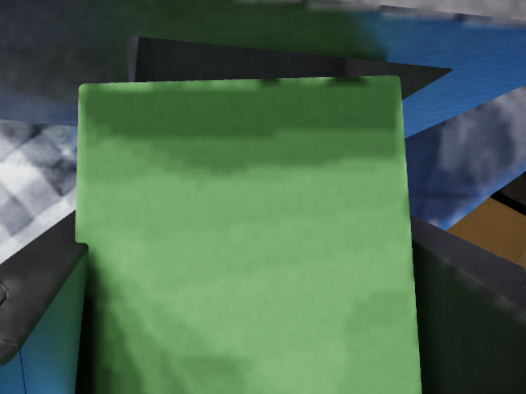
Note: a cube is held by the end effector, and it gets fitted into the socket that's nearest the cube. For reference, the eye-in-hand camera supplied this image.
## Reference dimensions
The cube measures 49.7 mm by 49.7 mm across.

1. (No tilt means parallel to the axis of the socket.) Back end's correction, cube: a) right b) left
b
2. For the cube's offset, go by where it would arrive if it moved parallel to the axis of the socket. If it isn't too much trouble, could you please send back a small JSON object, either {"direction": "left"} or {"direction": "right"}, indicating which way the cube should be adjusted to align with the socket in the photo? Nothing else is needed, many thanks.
{"direction": "right"}
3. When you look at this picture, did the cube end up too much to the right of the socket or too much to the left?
left
